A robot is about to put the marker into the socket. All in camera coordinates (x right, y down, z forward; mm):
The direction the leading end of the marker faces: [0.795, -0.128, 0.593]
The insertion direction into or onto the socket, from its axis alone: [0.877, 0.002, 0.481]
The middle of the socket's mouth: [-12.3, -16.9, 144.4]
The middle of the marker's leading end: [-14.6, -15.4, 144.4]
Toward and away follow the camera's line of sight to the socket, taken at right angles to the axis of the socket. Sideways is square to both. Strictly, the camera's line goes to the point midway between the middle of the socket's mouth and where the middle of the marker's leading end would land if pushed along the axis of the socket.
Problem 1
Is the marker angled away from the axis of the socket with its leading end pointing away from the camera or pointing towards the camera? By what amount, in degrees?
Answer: 8.8° away
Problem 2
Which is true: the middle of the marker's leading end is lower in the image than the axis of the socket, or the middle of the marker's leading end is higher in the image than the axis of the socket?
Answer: lower
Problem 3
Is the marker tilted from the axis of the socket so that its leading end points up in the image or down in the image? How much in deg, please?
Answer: 6.4° up
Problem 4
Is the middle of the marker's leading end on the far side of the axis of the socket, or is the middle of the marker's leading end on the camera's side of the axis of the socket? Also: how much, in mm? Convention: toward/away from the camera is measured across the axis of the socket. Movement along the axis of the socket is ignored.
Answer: 0.9 mm to the far side
